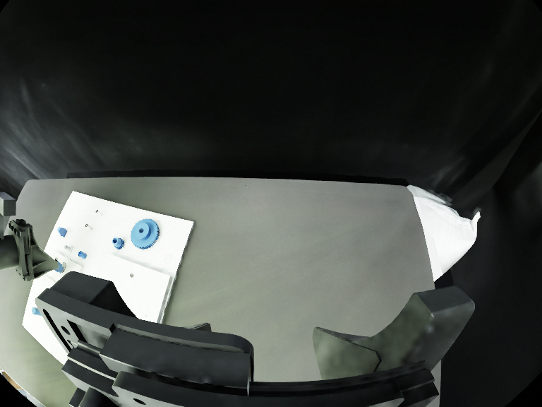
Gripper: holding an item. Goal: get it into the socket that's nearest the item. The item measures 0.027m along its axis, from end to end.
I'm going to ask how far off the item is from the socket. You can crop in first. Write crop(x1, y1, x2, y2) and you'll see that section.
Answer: crop(10, 210, 110, 310)
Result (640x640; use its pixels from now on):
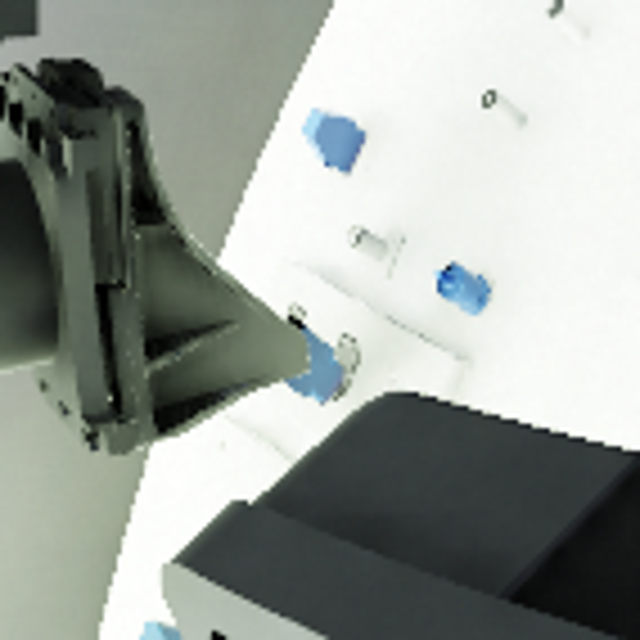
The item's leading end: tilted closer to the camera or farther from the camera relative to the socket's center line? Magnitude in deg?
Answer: Unclear from this view: probably between 27° closer and 4° farther. A closer look or another angle would help.
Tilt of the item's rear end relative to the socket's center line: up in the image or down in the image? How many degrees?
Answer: Can't tell exactly from this view: probably between 17° up and 14° down. A closer look or another angle would help.
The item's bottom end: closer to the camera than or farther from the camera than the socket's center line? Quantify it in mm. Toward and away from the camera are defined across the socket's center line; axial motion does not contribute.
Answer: Can't tell exactly from this view: probably between 11.0 mm closer and 0.0 mm. I'd look again from closer, or from another side.
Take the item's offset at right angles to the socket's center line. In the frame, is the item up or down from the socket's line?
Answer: It's down from the line in the frame.
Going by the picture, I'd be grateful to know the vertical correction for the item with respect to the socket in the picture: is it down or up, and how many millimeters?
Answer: Up, 6.8 mm
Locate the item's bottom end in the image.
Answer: (331, 384)
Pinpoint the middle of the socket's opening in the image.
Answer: (341, 368)
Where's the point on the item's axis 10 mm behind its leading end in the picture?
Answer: (313, 369)
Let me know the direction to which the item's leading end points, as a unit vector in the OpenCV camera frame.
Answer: [-0.01, 0.68, 0.73]
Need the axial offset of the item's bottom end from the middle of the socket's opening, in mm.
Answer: 6.7
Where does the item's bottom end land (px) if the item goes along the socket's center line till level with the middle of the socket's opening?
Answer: (343, 391)
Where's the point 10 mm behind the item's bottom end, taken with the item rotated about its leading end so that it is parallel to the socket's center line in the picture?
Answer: (311, 375)
